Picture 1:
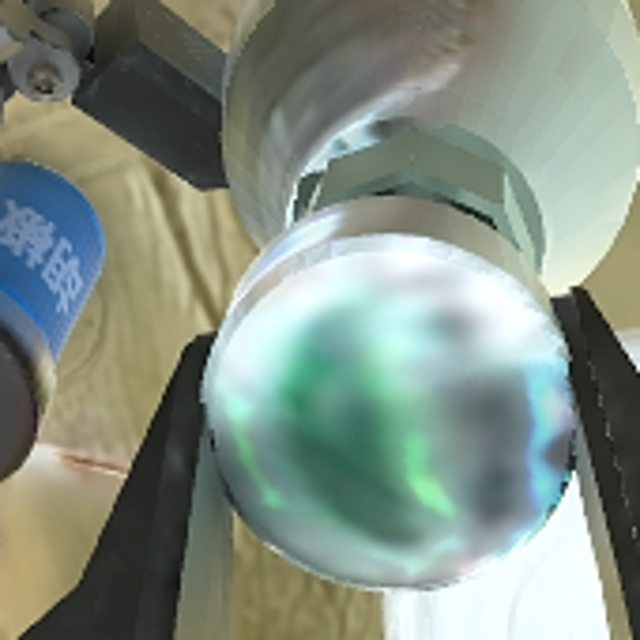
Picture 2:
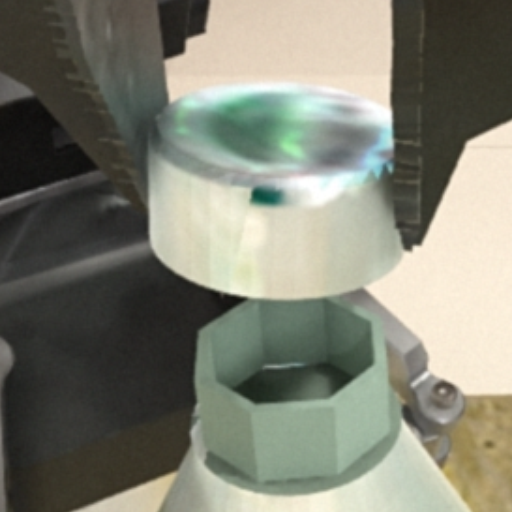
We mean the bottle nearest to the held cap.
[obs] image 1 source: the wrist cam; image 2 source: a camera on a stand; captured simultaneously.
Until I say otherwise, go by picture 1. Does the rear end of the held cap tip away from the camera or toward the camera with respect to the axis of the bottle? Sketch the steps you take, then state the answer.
If it were straight, the held cap would be seen about 29° from end-on
It's seen about 21° from end-on
Its rear end leans 29 - 21 = 8° toward the camera, so its leading end points away from the camera
Answer: Toward
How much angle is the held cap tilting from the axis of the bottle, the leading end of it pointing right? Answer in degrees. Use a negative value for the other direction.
-2
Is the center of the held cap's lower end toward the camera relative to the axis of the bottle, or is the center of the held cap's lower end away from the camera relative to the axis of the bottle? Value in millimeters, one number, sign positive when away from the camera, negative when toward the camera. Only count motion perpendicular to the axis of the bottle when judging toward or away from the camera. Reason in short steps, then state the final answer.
Picture 1: leading end at [392, 361], bottle at [407, 287]
Picture 2: leading end at [279, 238], bottle at [291, 347]
Let g be the gap along the axis, d the offset away from picture 1's camera, and s the offset to the right in picture 1
s ≈ -0.6 mm
In picture 1 it looks 6.6 mm out along the axis: 0.43 g + 0.9 d = 6.6
In picture 2 it looks 12.9 mm out along the axis: 0.78 g - 0.54 d - 0.31 s = 12.9
Solving: g = 16.1 mm, d = -0.3 mm
Answer: -0.3
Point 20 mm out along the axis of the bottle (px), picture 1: [395, 388]
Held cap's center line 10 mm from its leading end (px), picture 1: [392, 404]
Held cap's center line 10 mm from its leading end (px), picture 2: [283, 161]
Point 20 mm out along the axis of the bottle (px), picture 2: [280, 213]
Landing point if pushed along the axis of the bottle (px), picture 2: [288, 344]
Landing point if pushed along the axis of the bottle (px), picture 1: [401, 283]
